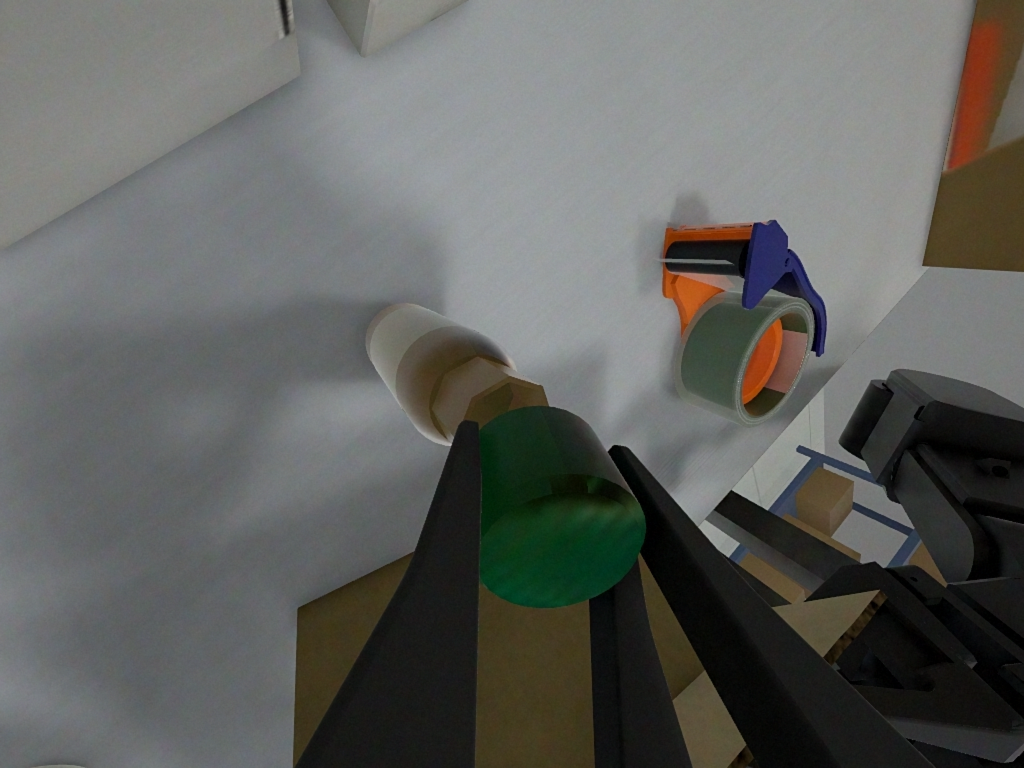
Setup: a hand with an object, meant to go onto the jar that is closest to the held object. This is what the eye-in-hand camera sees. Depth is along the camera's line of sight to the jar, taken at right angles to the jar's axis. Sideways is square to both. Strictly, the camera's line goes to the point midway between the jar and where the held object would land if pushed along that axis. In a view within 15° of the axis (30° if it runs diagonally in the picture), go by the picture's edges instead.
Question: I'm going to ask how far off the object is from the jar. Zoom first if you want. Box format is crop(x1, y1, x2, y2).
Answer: crop(410, 310, 670, 570)
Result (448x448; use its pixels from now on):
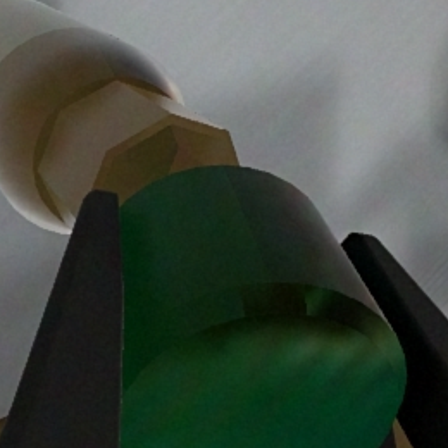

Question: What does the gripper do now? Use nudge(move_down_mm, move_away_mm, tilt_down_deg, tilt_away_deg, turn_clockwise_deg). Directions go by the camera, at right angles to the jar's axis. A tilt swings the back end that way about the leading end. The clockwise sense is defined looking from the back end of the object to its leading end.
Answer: nudge(-2.4, -3.9, -20, 10, 0)
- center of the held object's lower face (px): (213, 269)
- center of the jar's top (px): (169, 204)
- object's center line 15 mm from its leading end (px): (238, 359)
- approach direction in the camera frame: [-0.48, -0.31, 0.82]
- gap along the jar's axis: 11 mm
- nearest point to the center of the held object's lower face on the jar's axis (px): (209, 240)
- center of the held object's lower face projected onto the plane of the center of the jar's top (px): (173, 231)
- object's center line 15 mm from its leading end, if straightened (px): (286, 338)
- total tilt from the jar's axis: 22°
